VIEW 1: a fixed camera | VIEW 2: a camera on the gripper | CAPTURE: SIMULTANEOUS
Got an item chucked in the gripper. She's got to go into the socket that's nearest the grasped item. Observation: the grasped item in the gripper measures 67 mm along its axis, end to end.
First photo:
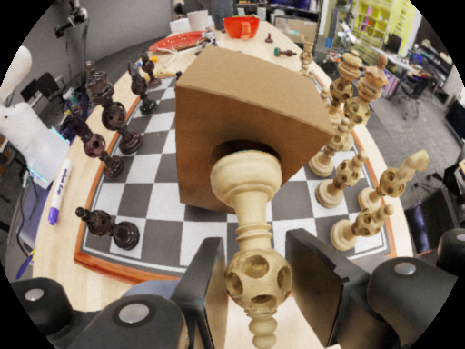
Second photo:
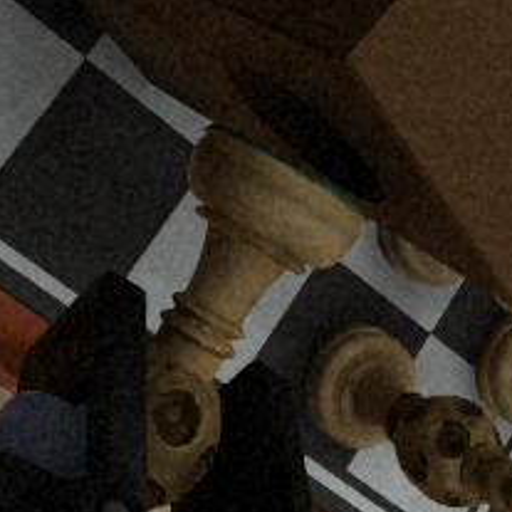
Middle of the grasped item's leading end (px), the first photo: (245, 171)
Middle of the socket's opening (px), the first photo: (245, 164)
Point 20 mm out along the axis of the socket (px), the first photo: (241, 205)
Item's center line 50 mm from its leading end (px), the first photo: (262, 302)
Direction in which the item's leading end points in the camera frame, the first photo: [-0.09, -0.83, 0.55]
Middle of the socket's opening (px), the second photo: (301, 131)
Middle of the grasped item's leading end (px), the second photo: (287, 168)
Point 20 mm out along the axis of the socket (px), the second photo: (218, 227)
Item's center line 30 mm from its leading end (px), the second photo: (189, 347)
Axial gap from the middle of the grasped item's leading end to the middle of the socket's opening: 6.6 mm
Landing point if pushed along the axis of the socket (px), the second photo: (314, 137)
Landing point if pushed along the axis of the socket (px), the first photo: (246, 159)

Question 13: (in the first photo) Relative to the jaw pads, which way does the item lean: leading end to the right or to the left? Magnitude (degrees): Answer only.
Left, 2°

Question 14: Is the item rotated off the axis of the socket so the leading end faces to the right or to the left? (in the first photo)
Left

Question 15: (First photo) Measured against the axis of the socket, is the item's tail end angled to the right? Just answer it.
Yes

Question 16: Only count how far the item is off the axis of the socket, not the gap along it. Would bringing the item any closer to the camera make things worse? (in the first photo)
Yes

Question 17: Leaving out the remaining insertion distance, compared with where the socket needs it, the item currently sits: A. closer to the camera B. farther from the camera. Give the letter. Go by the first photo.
A

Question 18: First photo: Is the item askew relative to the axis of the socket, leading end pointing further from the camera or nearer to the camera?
Further

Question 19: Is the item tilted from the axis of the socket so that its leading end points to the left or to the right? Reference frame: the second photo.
Left

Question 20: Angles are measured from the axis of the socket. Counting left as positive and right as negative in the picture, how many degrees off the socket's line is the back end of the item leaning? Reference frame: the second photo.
-12°
